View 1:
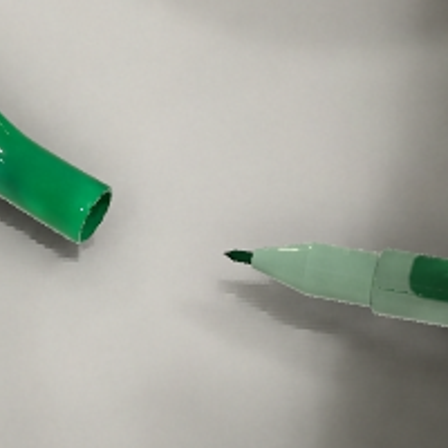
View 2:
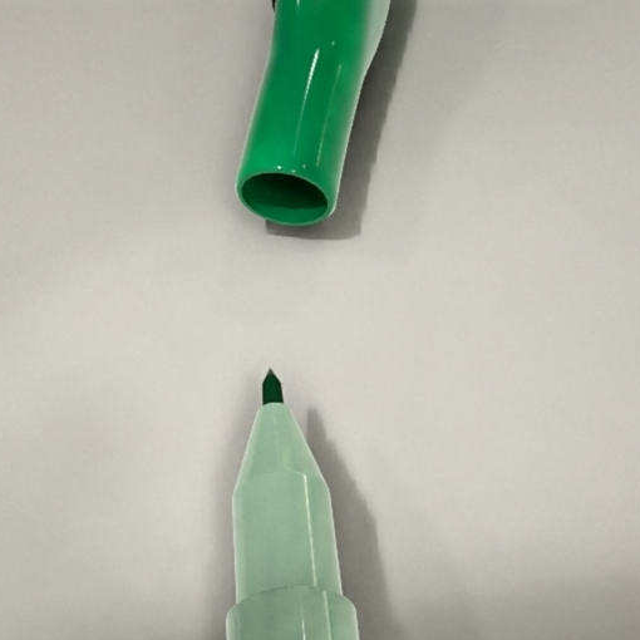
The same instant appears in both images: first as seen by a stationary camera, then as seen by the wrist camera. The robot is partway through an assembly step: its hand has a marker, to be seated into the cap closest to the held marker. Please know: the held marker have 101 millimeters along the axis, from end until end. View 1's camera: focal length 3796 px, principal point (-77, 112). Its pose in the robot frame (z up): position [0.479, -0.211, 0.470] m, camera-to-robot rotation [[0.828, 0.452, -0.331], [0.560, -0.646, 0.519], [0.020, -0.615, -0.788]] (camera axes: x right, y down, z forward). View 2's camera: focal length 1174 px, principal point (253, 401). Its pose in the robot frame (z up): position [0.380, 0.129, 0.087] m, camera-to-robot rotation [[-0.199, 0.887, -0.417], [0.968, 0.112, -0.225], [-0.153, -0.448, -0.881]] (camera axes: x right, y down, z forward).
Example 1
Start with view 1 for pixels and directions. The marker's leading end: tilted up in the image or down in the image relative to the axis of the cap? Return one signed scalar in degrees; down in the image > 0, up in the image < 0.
20
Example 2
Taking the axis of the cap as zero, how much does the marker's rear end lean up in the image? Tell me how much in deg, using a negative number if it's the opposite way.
20
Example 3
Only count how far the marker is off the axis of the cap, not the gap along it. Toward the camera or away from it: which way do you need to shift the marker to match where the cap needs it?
Away
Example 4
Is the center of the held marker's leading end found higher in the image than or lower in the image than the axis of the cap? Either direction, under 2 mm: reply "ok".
Higher
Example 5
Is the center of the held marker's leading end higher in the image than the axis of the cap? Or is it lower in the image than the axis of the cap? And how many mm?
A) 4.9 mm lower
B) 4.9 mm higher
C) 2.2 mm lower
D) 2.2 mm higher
B
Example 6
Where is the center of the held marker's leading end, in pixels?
(222, 253)
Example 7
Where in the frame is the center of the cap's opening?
(95, 216)
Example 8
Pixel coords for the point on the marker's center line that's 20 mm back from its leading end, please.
(348, 275)
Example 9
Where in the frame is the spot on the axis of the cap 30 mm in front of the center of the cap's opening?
(258, 310)
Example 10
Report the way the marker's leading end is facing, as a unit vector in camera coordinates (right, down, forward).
[-0.95, -0.16, 0.29]
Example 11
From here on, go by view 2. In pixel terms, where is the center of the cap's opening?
(284, 198)
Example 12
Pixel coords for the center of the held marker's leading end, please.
(270, 367)
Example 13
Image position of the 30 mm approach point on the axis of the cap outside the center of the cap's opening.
(224, 470)
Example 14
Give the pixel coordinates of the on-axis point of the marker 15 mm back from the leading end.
(281, 508)
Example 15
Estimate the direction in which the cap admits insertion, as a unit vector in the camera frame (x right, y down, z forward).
[0.19, -0.90, 0.38]
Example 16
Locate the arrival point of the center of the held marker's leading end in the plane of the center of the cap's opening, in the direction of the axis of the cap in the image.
(309, 177)
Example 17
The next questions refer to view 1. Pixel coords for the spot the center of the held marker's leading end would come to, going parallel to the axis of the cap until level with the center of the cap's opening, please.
(108, 188)
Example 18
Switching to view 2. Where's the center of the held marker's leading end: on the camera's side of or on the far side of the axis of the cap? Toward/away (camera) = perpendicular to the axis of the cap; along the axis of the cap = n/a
Camera's side
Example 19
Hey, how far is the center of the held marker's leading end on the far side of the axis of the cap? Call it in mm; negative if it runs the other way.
-4.7
